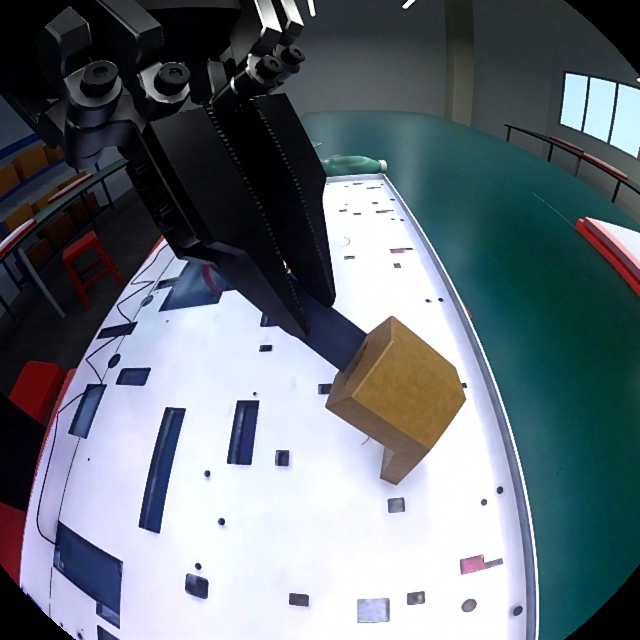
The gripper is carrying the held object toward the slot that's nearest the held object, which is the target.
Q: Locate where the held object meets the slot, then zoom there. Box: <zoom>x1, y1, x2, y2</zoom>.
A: <zoom>290, 280, 420, 410</zoom>
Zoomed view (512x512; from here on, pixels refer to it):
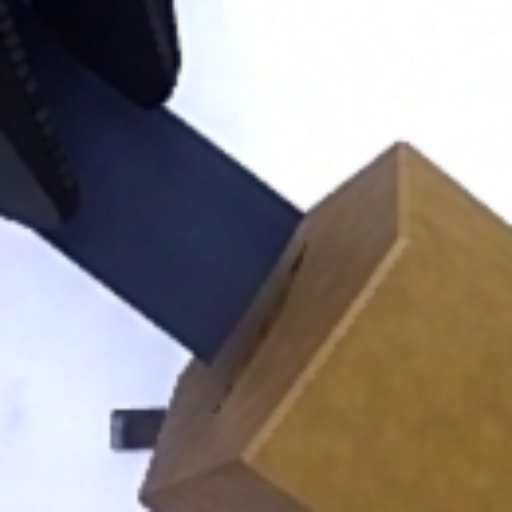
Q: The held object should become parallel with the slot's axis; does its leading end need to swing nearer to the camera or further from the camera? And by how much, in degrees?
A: 5.9° further
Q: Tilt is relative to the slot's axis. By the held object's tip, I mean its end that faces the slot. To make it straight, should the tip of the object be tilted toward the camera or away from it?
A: The tip should be tilted 5.9° away from the camera.
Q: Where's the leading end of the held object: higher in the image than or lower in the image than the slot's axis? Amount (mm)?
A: 1.7 mm higher
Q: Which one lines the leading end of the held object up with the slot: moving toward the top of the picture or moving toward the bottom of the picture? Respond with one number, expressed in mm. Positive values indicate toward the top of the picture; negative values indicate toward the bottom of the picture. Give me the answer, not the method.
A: -1.7
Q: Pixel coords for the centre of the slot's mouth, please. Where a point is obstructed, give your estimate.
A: (271, 319)
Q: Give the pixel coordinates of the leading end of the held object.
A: (264, 284)
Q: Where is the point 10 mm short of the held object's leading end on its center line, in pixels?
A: (154, 199)
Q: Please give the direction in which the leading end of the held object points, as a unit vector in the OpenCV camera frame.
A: [0.79, 0.61, -0.06]
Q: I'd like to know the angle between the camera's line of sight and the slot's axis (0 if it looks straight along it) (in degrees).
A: 75.8
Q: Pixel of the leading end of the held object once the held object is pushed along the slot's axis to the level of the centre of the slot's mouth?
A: (286, 300)
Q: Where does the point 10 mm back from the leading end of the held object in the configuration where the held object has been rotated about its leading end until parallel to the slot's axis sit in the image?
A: (153, 201)
